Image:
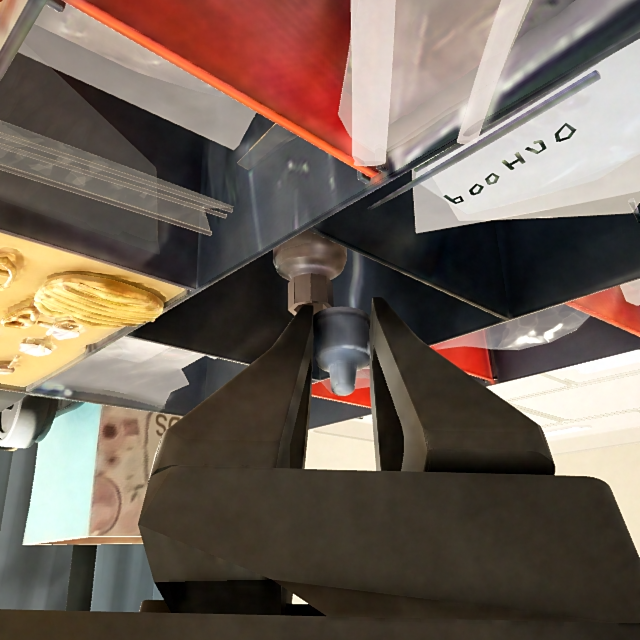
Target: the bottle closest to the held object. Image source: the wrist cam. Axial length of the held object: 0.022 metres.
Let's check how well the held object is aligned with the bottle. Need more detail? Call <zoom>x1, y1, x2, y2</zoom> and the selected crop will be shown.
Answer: <zoom>250, 280, 440, 470</zoom>
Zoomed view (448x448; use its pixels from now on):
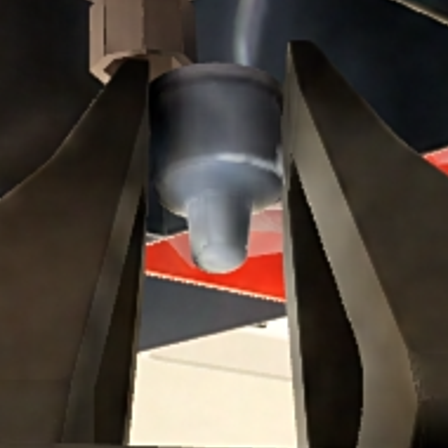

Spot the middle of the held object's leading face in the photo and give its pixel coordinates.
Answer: (213, 96)

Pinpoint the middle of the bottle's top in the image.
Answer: (144, 69)

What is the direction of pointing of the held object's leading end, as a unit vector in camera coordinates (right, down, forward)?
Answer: [-0.01, -0.86, 0.50]

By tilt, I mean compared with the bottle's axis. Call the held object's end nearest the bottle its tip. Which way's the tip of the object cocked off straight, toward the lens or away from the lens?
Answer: Away

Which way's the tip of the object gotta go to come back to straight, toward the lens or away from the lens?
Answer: Toward

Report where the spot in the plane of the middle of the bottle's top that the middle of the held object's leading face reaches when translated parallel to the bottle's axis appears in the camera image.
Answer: (212, 71)

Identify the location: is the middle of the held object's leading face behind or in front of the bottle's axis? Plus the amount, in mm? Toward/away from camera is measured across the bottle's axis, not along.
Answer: behind, 1.4 mm

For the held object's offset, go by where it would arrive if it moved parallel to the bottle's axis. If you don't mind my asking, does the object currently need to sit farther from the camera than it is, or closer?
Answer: closer

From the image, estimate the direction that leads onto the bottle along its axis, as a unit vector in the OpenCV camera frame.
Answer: [-0.03, -0.93, 0.37]
